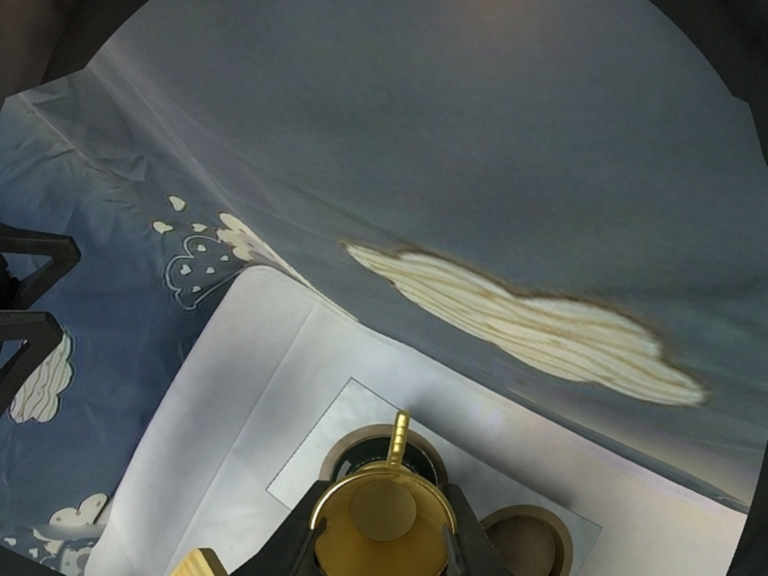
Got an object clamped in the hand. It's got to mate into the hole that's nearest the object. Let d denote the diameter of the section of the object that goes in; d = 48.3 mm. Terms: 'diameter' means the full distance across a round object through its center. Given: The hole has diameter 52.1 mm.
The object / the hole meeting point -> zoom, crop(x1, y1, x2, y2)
crop(270, 380, 450, 560)
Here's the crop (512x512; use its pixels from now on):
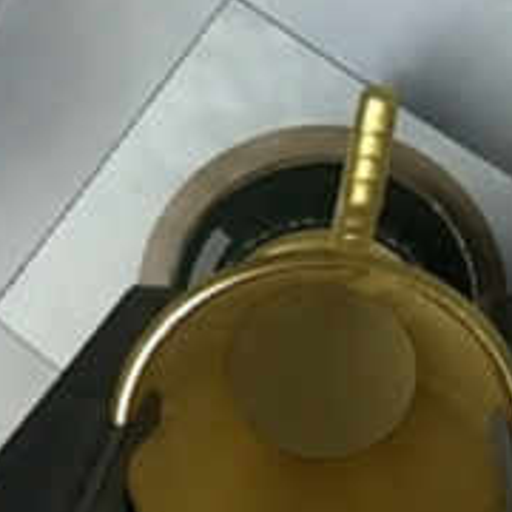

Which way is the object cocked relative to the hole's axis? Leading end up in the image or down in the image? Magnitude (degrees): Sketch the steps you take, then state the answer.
Leading end at [323, 307]
50 mm back along its center line: [322, 356]
If it were straight, that would be at [325, 326]
The difference has a component of 30.8 px down in the image
At about 8.35 px/mm, that's 30.8 / 8.35 = 3.7 mm
Its tail end leans asin(3.7 / 50) = 4° that way, so its leading end points up in the image
So: 4° up
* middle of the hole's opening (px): [322, 302]
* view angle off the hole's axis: 2°
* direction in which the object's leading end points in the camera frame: [0.00, 0.40, 0.92]

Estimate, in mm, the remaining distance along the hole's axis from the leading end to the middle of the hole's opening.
Can't tell exactly when looking along the axis: roughly 6 to 26 mm. A side view would help.
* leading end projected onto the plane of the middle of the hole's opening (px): [323, 304]
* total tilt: 4°
